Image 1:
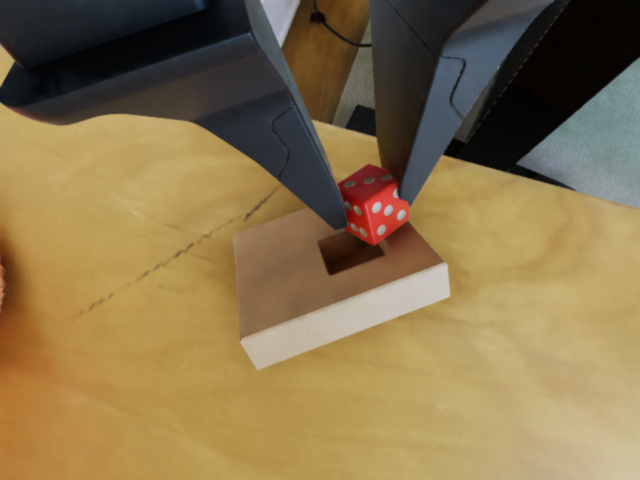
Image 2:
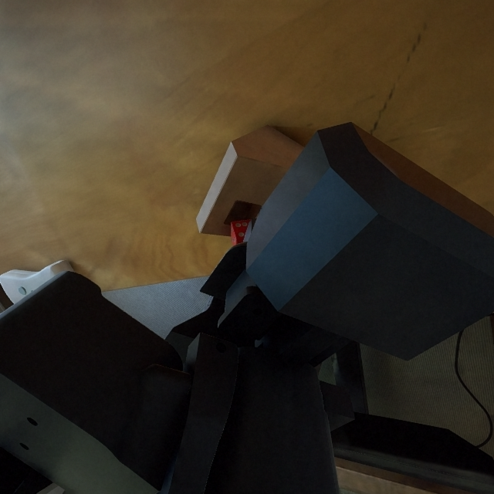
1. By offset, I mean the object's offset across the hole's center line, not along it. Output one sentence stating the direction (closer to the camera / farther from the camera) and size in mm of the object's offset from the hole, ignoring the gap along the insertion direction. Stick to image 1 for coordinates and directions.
The object is 5.4 mm farther from the camera.
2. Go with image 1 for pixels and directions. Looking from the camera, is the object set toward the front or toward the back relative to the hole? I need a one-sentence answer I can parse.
It is set toward the back.
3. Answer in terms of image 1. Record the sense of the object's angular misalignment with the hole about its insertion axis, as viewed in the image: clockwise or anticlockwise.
anticlockwise
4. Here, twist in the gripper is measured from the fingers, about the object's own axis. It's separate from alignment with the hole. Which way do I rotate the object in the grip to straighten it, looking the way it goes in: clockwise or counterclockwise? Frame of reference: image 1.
clockwise
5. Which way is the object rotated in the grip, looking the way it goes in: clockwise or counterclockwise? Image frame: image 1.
counterclockwise
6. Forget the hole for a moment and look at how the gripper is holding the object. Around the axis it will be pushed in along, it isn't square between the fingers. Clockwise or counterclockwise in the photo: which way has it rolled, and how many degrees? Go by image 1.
counterclockwise, 29 degrees
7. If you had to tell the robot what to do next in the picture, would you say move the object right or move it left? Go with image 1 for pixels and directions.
I'd say move it left.
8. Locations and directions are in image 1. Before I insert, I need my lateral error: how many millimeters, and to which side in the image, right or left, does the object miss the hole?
8.1 mm, right
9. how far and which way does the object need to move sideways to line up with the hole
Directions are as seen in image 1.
8.1 mm left
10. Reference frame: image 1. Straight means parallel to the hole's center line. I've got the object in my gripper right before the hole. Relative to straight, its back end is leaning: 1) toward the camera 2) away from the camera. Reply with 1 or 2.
1
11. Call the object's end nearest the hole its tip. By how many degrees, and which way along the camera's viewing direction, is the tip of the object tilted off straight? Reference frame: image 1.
2° away from the camera
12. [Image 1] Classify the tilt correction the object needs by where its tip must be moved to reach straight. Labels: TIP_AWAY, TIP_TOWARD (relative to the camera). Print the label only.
TIP_TOWARD
